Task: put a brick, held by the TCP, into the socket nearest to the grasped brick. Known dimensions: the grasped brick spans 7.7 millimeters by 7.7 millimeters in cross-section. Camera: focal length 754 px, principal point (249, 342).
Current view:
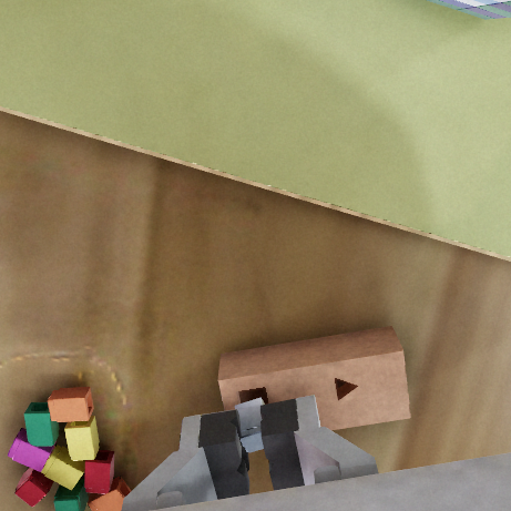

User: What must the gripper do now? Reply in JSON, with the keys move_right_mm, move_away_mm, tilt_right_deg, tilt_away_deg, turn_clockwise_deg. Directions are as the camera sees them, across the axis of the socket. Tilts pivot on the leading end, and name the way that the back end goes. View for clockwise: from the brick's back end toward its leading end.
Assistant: {"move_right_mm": 0.1, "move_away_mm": 0.0, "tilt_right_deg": -4, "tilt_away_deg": -23, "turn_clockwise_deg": 12}

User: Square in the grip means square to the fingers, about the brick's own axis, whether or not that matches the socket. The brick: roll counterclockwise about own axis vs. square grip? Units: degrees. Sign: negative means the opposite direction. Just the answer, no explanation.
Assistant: 11

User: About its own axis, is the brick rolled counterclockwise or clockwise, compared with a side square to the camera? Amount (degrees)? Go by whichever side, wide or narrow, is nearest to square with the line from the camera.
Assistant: 18 degrees counterclockwise

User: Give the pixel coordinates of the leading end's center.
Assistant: (252, 409)

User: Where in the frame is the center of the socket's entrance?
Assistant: (253, 402)

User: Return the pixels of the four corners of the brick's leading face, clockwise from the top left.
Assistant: (234, 405), (260, 396), (270, 413), (245, 421)

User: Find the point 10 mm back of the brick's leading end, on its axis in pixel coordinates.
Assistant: (255, 438)

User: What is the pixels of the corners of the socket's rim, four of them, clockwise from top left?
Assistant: (235, 391), (265, 386), (270, 413), (241, 418)

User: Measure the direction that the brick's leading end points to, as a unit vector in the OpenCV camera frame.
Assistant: [-0.07, -0.71, 0.71]

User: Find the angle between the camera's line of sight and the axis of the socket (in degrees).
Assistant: 26

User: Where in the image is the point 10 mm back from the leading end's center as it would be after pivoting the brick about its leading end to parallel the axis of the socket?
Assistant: (252, 426)

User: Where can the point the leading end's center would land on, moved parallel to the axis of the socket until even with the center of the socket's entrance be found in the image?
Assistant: (252, 402)

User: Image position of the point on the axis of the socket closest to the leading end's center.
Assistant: (253, 409)
